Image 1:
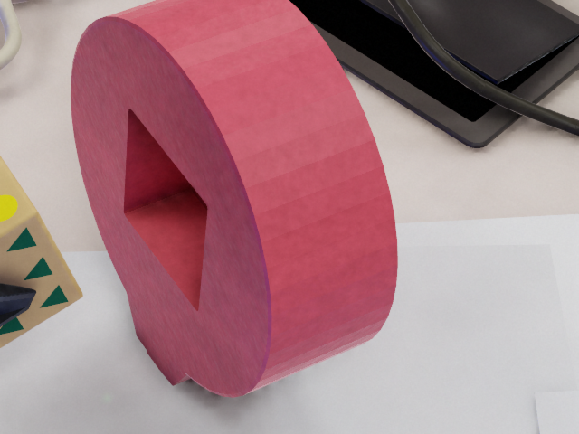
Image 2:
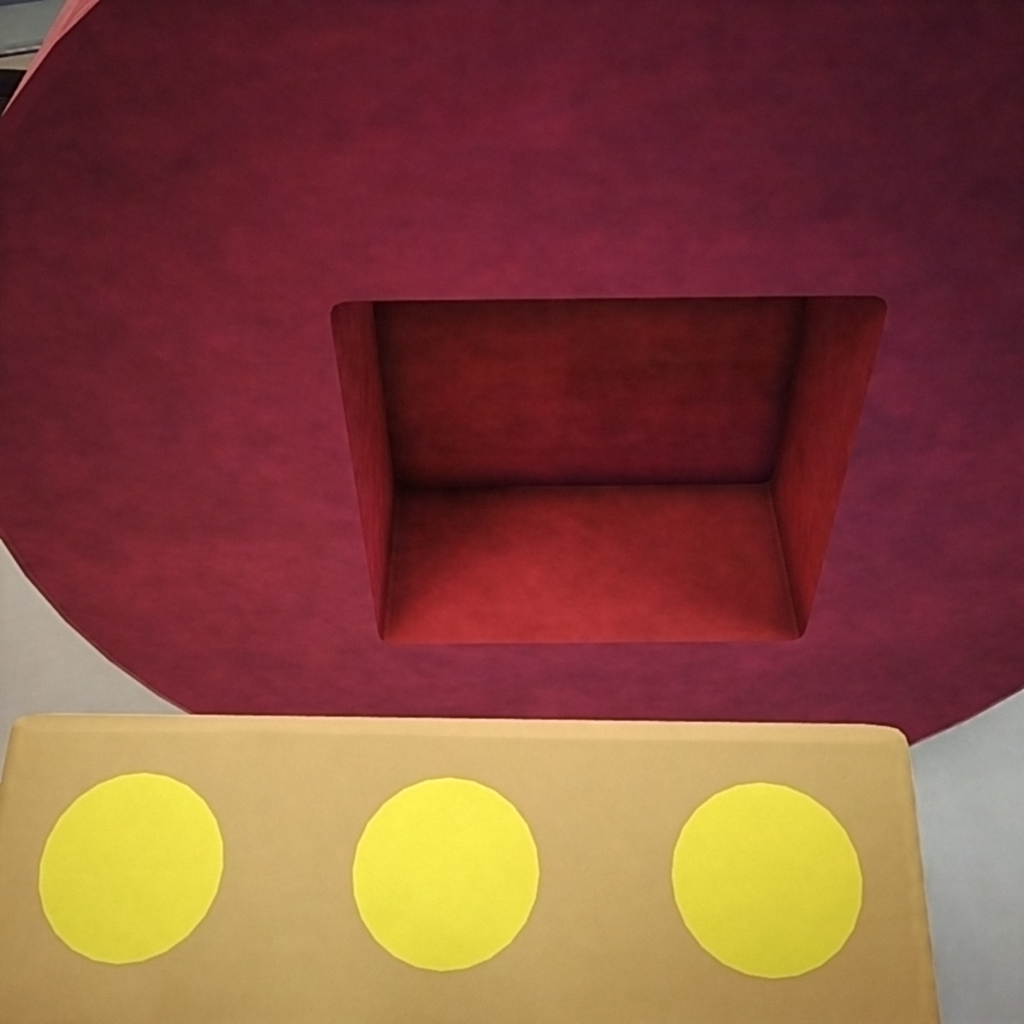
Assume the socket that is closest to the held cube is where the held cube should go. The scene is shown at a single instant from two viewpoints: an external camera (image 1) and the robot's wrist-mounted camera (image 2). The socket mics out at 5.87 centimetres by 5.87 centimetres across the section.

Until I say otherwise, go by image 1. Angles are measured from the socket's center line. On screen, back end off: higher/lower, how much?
Lower, 11°
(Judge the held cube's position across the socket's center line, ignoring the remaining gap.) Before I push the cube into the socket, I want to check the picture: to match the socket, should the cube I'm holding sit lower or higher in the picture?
lower
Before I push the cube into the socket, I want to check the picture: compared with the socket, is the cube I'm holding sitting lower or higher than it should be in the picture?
higher
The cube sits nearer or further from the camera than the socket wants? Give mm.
Nearer, 3.4 mm.
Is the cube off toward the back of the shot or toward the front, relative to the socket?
Toward the front
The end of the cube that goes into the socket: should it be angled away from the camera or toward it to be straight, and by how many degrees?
Away from the camera, 16°
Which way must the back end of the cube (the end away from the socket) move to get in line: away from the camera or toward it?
Toward it
